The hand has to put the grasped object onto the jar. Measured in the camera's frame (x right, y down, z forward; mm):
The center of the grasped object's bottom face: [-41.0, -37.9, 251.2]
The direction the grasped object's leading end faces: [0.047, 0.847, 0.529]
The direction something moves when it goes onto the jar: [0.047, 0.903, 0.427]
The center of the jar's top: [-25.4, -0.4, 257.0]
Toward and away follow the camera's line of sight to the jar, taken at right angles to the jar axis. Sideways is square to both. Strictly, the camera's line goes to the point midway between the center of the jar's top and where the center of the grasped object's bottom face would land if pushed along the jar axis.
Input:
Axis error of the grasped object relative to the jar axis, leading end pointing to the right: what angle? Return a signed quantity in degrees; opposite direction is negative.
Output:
1

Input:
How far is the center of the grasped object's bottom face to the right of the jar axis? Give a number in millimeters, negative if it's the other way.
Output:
-12.0

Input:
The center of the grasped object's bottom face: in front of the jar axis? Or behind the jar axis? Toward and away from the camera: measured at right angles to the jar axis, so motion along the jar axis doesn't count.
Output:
Behind

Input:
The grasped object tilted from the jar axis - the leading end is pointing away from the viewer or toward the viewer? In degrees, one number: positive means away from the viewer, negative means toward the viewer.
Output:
7
